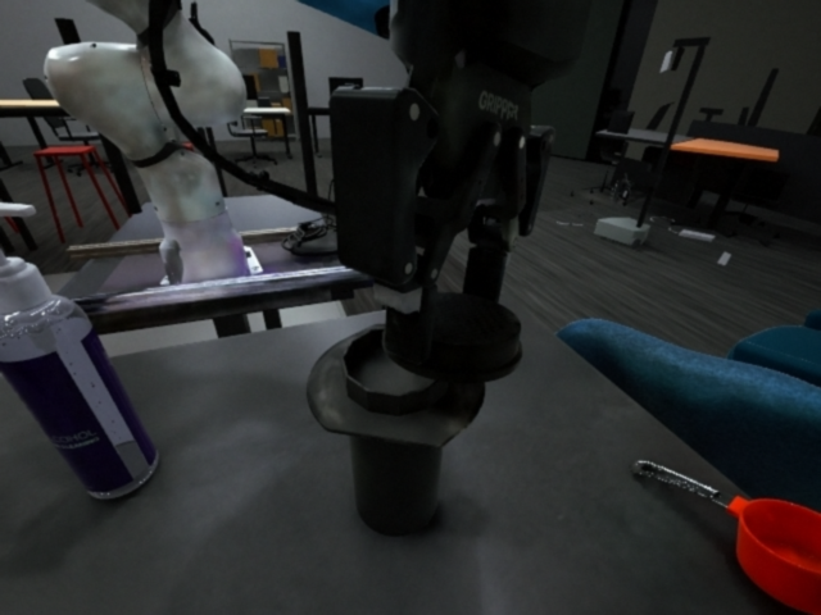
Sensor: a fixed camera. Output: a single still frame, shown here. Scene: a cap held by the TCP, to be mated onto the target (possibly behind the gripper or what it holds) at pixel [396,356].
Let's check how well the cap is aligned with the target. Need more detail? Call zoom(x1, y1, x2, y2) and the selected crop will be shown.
zoom(260, 180, 680, 600)
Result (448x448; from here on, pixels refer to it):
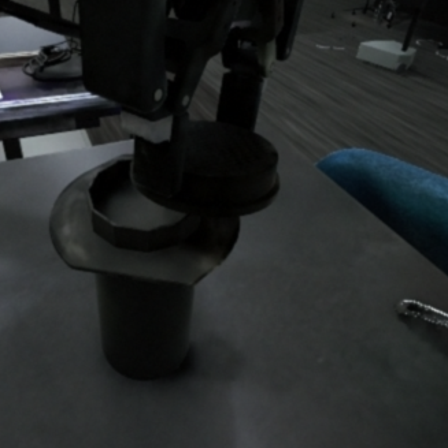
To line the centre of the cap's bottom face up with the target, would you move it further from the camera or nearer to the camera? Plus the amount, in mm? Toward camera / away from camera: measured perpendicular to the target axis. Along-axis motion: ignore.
further, 4.9 mm
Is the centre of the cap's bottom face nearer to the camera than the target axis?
yes
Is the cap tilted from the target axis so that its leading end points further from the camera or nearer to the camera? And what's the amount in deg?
nearer, 8°
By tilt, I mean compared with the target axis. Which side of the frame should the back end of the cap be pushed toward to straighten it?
Left
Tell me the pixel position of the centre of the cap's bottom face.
(203, 176)
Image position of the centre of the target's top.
(145, 188)
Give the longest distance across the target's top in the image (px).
117 px
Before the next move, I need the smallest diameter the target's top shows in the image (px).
74 px
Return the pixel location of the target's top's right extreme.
(204, 191)
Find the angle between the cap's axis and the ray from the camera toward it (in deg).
62°
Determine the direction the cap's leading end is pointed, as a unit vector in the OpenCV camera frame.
[-0.07, 0.92, 0.39]
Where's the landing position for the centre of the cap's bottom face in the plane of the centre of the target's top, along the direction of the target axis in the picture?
(201, 197)
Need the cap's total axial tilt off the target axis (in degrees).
8°
